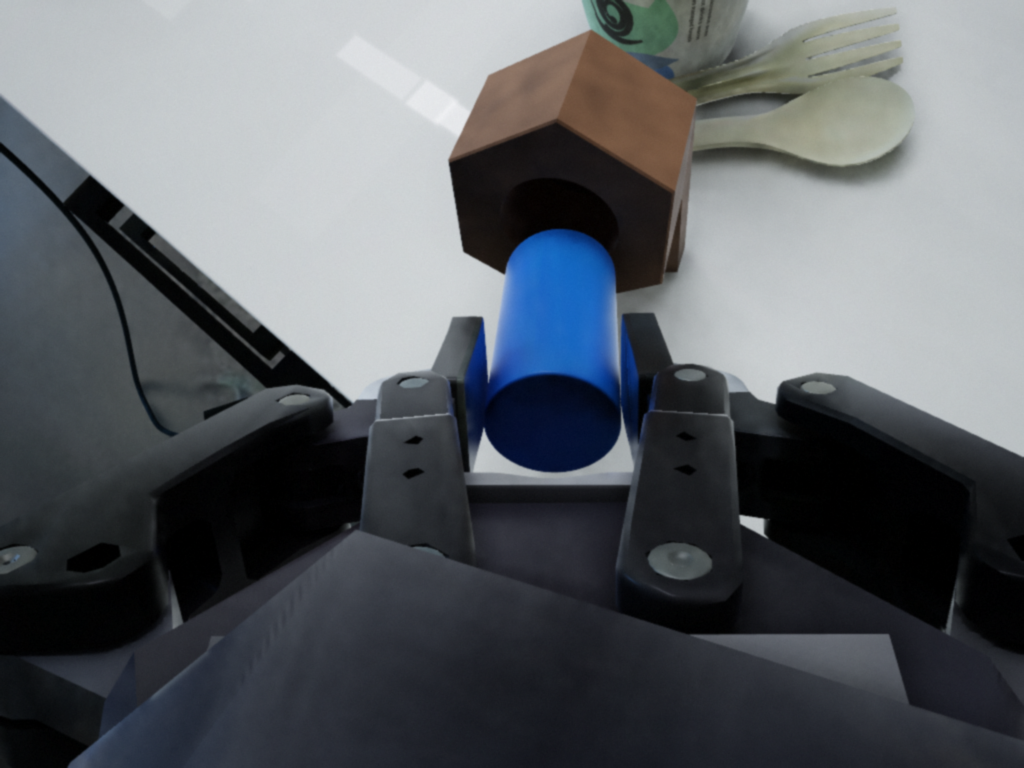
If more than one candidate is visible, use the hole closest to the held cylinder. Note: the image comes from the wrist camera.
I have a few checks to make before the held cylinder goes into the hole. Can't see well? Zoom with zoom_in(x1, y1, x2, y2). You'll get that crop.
zoom_in(230, 60, 740, 570)
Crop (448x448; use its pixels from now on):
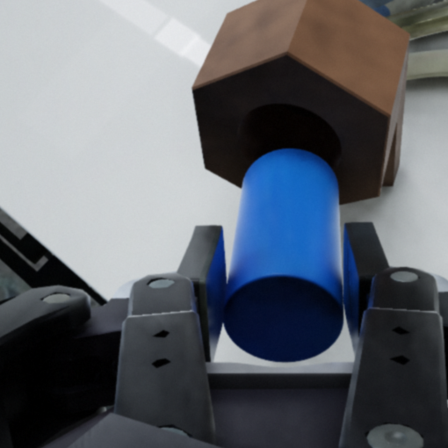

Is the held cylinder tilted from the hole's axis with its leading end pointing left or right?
Left

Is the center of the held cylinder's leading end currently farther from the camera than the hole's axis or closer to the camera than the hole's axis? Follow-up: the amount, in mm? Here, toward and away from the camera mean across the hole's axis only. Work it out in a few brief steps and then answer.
Leading end at [290, 190], hole at [288, 145]
Gap along the axis ≈ 8.9 mm
Pushed straight in, it lands at [296, 169]
Its miss has a component of 20.4 px farther from the camera
Scale that way ≈ 2.23 px/mm
Offset = 20.4 / 2.23 = 9.1 mm
Answer: 9.1 mm farther

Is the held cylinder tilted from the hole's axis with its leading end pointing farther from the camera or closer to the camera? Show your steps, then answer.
If it were straight, the held cylinder would be seen about 50° from end-on
It's seen about 32° from end-on
Its tail end leans 50 - 32 = 18° closer to the camera, so its leading end points farther from the camera
Answer: Farther

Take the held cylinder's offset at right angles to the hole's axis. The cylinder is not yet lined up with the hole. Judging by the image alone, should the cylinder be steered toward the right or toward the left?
Toward the left

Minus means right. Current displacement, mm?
-4.8 mm

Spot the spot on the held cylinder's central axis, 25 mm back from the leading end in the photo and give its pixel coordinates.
[287, 238]

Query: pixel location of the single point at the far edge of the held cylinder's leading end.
[279, 228]

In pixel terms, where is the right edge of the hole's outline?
[339, 162]

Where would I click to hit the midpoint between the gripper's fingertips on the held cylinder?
[283, 262]

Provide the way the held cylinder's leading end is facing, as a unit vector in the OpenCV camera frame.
[0.07, -0.64, 0.76]

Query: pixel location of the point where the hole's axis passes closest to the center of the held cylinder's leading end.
[281, 166]
